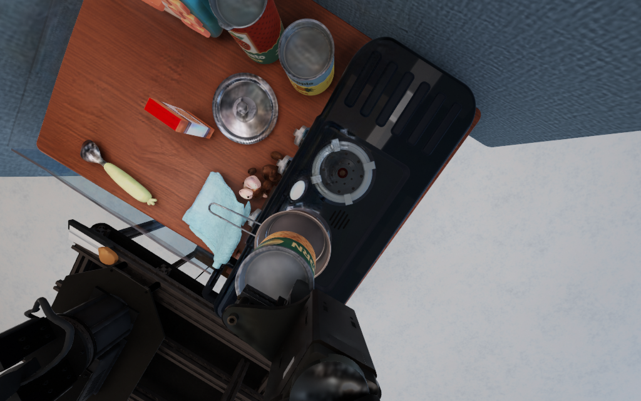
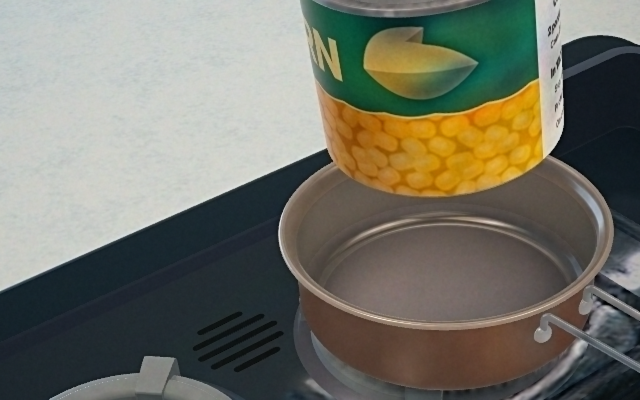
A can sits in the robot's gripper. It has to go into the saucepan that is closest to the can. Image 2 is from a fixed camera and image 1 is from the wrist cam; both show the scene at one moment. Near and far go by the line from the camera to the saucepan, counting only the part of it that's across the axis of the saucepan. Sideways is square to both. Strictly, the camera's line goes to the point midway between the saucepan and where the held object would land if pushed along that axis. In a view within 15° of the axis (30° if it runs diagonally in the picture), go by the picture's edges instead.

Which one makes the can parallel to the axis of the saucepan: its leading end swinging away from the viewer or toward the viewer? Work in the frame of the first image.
toward

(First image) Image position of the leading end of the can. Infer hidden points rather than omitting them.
(285, 260)

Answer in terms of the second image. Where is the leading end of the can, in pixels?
(443, 127)

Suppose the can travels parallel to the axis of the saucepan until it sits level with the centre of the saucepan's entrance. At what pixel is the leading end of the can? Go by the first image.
(291, 248)

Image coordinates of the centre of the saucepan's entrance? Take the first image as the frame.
(292, 248)

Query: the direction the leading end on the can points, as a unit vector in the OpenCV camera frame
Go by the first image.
[0.01, -0.10, 0.99]

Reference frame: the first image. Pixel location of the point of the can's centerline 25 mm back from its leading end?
(281, 269)

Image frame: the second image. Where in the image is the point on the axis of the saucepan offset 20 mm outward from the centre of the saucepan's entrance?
(442, 163)

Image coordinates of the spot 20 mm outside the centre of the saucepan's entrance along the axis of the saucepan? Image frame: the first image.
(288, 255)

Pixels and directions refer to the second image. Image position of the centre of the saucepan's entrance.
(444, 220)

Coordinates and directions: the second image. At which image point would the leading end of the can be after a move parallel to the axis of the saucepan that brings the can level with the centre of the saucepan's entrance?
(445, 220)

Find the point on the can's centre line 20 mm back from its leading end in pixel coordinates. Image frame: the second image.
(436, 65)

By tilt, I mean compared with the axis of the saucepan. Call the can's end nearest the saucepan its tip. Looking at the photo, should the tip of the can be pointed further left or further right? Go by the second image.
It should be pointed further left.

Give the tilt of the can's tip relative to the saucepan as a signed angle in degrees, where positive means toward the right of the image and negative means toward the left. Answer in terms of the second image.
+4°

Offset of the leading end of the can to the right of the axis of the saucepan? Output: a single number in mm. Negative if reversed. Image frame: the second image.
0.4
